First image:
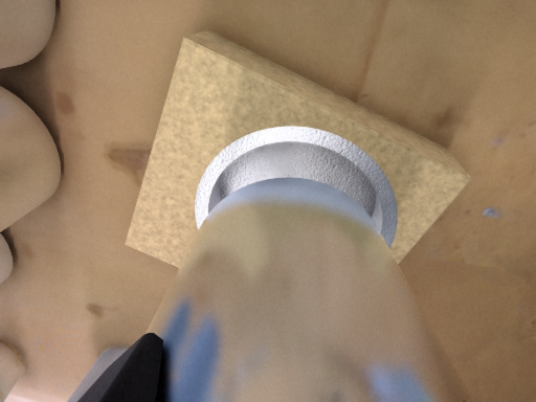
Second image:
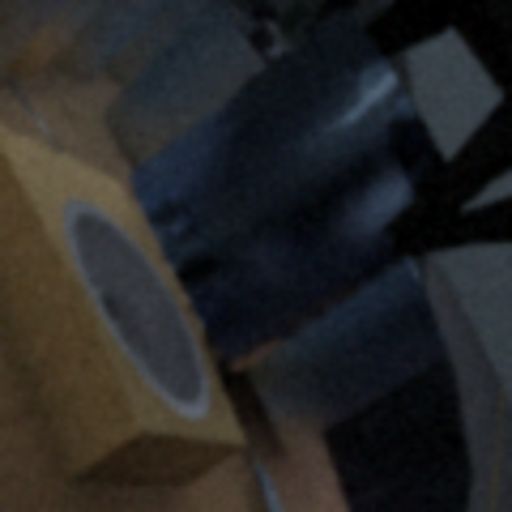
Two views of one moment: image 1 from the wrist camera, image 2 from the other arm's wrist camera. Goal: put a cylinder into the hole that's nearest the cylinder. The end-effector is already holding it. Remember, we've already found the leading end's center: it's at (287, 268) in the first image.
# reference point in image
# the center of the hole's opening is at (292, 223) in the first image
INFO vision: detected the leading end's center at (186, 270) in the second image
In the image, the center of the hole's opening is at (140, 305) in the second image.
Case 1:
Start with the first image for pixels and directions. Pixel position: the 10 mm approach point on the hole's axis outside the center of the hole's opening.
(290, 235)
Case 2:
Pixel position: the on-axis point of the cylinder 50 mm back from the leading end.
(288, 358)
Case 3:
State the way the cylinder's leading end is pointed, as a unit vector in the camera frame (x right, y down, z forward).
[0.05, -0.37, 0.93]
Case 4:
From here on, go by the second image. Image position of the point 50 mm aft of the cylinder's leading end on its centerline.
(288, 199)
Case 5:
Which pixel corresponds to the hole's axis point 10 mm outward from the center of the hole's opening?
(158, 290)
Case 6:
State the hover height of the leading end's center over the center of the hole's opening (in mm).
26.3 mm
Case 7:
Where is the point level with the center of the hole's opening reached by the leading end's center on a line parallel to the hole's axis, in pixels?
(138, 309)
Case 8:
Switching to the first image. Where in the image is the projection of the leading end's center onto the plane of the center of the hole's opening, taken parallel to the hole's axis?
(292, 234)
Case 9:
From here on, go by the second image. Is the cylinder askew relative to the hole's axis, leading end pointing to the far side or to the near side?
Near side
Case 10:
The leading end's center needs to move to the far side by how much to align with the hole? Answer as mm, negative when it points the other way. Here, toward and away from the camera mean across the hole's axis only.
6.0
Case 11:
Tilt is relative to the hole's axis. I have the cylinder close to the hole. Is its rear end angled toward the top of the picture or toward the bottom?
Bottom
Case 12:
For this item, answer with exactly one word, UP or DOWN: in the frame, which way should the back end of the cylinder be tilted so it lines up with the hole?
UP
